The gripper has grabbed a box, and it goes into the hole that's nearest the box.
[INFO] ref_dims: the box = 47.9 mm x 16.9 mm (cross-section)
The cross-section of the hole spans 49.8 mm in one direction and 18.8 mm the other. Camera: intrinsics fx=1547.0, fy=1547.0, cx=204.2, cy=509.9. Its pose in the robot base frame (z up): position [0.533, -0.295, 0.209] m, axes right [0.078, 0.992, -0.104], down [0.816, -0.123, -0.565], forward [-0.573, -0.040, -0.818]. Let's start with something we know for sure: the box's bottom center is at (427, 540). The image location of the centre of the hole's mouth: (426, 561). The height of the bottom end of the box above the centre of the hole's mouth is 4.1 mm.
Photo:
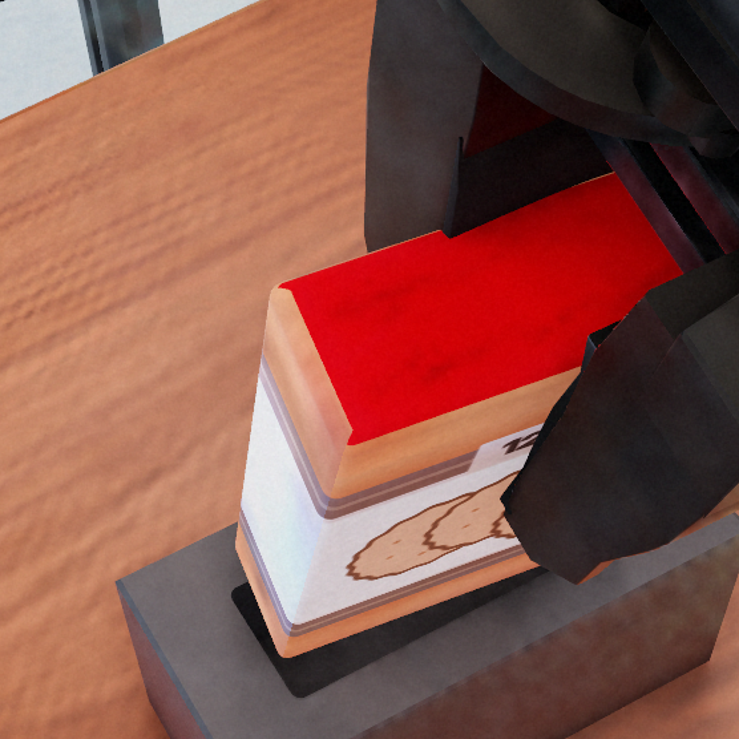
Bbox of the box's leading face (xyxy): [231, 424, 622, 663]
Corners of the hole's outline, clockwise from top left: (227, 591), (545, 433), (627, 530), (296, 701)
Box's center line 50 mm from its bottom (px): (508, 381)
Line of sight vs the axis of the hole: 33°
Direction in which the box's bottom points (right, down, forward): [-0.02, 0.33, 0.94]
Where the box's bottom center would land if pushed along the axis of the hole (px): (427, 558)
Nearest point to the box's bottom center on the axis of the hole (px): (427, 544)
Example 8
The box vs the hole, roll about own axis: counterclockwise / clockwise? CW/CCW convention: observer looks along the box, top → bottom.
Clockwise
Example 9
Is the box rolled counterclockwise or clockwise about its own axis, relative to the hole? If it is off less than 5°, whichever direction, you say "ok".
Clockwise
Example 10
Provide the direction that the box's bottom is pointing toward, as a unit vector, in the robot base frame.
[-0.27, -0.10, -0.96]
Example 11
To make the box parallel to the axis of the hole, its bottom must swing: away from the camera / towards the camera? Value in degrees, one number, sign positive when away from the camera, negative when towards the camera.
-14
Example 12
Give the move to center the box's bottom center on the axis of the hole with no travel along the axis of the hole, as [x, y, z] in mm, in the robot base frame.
[0.5, -0.1, 0.0]
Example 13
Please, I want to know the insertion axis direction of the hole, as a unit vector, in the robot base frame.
[0.00, 0.00, -1.00]
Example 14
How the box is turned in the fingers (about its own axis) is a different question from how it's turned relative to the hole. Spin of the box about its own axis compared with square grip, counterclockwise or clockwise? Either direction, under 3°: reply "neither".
Clockwise
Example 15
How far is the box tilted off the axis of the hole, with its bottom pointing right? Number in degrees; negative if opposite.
-9
